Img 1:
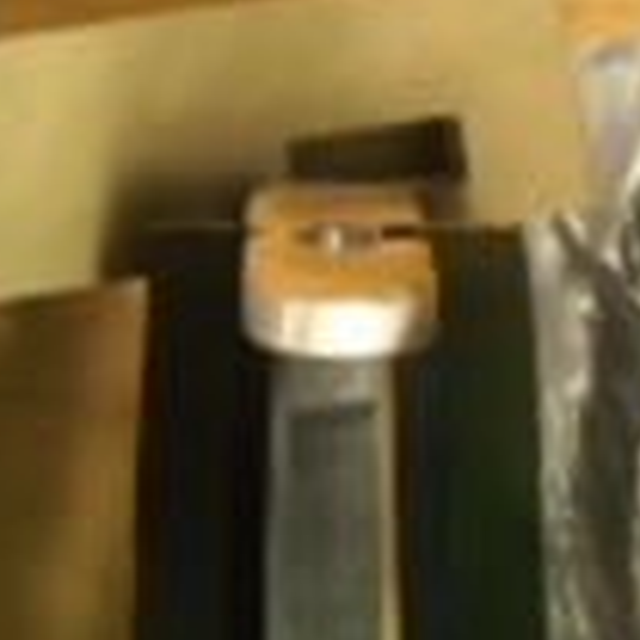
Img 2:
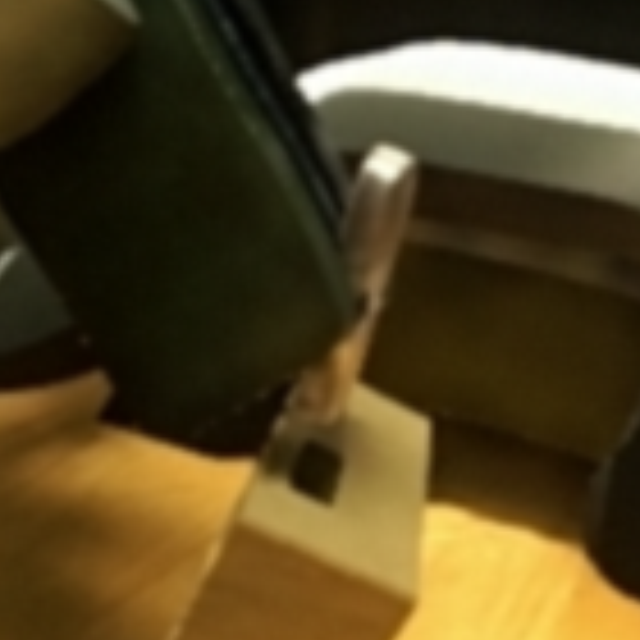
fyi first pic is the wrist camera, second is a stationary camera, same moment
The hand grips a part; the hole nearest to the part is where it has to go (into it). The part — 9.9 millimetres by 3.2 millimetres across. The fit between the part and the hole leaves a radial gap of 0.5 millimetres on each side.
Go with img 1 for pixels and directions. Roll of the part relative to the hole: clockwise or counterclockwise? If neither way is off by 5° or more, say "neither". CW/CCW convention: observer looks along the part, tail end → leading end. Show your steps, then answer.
Across its leading end, its midline runs from [265, 206] to [394, 208]
Matched to the hole, that would run from [266, 217] to [394, 198]
So it's rolled about 10° clockwise
Answer: clockwise
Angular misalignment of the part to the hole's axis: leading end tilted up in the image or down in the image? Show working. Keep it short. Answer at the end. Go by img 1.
Leading end at [330, 207]
20 mm back along its center line: [340, 304]
If it were straight, that would be at [342, 230]
The difference has a component of 74.8 px down in the image
At about 19.87 px/mm, that's 74.8 / 19.87 = 3.8 mm
Its tail end leans asin(3.8 / 20) = 11° that way, so its leading end points up in the image
Answer: up
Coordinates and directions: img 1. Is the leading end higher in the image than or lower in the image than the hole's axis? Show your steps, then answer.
Leading end at [330, 207], hole at [377, 161]
Gap along the axis ≈ 3.5 mm
Pushed straight in, it lands at [328, 204]
Its miss has a component of 42.7 px down in the image
Scale that way ≈ 16.31 px/mm
Offset = 42.7 / 16.31 = 2.6 mm
Answer: lower
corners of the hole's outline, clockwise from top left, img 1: [283, 141], [459, 113], [470, 182], [294, 210]
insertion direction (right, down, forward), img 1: [0.02, 0.06, 1.00]
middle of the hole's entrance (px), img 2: [318, 471]
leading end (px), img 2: [318, 415]
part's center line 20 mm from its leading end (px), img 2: [382, 201]
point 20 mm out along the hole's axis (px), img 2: [423, 280]
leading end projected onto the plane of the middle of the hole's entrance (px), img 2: [302, 445]
